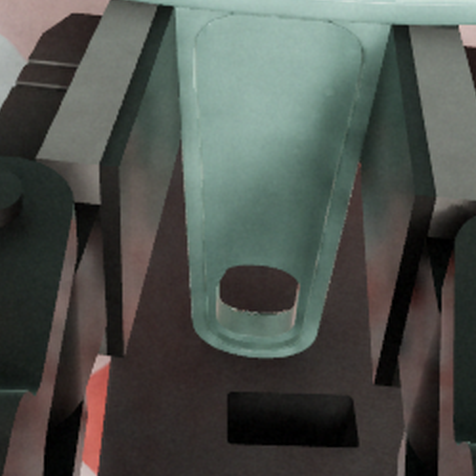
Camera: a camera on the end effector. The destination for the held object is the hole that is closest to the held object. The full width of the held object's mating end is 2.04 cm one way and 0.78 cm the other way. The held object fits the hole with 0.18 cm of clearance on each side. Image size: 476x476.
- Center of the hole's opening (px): (291, 418)
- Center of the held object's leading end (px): (253, 338)
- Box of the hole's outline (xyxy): [226, 391, 359, 448]
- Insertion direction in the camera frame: [-0.03, 0.77, 0.64]
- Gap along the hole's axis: 22.4 mm
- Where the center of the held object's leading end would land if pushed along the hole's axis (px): (245, 415)
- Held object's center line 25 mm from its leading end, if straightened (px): (264, 233)
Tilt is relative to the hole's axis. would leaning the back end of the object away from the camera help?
yes
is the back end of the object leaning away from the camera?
no
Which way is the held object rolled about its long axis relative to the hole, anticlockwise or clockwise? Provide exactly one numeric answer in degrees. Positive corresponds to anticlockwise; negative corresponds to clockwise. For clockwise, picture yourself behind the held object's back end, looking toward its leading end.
-6
